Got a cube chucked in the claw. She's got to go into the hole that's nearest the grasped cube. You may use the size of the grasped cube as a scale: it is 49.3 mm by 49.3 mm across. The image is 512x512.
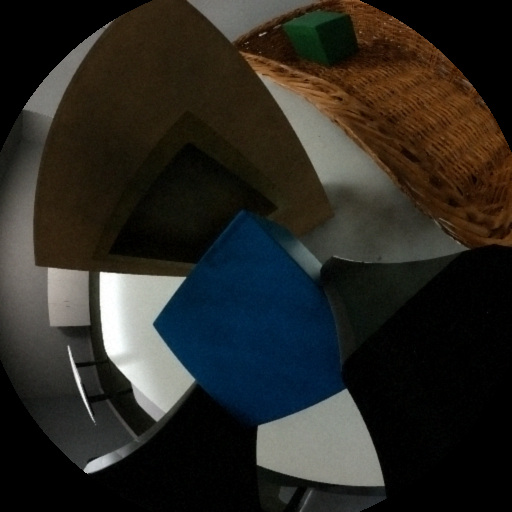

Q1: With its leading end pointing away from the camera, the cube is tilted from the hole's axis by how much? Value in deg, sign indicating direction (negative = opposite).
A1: -3
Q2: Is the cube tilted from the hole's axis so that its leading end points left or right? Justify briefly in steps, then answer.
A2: Leading end at (226, 268)
30 mm back along its center line: (280, 328)
If it were straight, that would be at (257, 344)
The difference has a component of 28.0 px right
At about 2.79 px/mm, that's 28.0 / 2.79 = 10.0 mm
Its rear end leans asin(10.0 / 30) = 19° that way, so its leading end points left
Answer: Left
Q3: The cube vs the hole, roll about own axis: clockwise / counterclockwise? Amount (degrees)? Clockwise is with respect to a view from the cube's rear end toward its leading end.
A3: 3° clockwise
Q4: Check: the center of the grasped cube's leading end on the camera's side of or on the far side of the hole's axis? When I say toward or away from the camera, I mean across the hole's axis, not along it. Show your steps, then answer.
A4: Leading end at (226, 268), hole at (195, 227)
Gap along the axis ≈ 18.4 mm
Pushed straight in, it lands at (212, 229)
Its miss has a component of 7.6 px away from the camera
Scale that way ≈ 1.33 px/mm
Offset = 7.6 / 1.33 = 5.7 mm
Answer: Far side
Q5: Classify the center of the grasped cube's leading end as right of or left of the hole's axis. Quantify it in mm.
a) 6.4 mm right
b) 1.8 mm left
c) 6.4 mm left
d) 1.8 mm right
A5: a
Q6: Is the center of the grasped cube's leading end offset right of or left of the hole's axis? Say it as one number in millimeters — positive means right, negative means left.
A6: 6.4
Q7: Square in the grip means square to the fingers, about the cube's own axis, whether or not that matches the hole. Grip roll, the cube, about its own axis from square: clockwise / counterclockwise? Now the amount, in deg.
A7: 1° clockwise
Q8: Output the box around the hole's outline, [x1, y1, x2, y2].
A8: [107, 141, 279, 264]
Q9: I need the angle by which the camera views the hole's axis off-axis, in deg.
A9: 56
